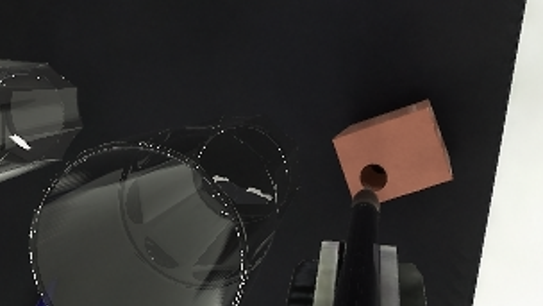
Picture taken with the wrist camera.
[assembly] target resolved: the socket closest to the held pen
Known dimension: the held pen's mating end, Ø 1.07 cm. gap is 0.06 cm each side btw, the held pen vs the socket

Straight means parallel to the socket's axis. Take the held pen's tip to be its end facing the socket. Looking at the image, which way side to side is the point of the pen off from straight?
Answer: Left
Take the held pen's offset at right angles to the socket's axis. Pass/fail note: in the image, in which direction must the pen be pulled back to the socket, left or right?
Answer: Right
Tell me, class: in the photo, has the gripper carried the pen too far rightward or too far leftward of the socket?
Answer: It has carried it too far leftward.
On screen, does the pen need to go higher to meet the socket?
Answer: Yes
